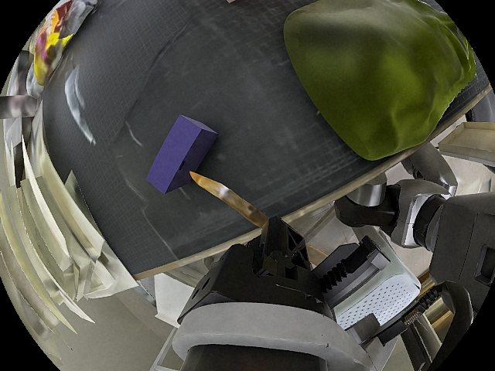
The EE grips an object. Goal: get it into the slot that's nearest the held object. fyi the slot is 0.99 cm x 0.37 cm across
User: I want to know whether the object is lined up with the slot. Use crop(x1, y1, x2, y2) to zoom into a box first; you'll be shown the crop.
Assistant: crop(140, 140, 240, 240)
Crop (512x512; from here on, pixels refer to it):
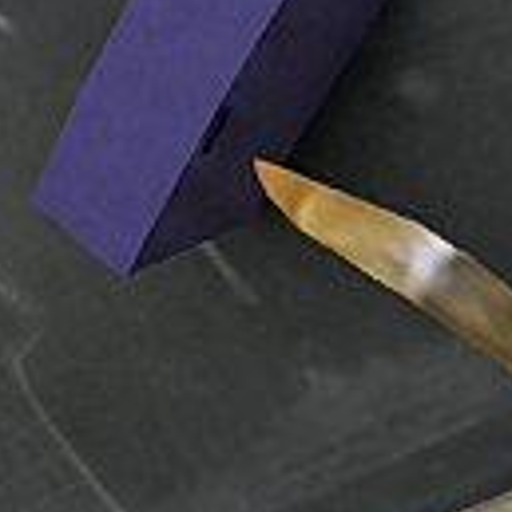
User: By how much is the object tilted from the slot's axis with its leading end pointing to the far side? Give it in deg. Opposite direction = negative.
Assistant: -1.2
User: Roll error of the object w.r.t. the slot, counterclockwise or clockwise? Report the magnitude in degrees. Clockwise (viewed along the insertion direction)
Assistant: Unclear from this view: somewhere between 16.0° clockwise and 23.0° counterclockwise. A closer look or another angle would help.
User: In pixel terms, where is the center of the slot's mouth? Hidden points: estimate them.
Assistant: (215, 131)
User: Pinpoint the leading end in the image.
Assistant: (252, 161)
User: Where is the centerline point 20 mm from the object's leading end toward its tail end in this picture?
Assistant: (352, 233)
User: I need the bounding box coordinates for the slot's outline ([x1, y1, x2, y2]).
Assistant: [199, 105, 233, 156]
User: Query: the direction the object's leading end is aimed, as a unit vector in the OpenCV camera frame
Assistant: [-0.81, -0.58, -0.04]
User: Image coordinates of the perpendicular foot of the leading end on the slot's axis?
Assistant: (251, 158)
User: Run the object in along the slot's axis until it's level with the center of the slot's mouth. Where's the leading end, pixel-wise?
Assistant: (217, 135)
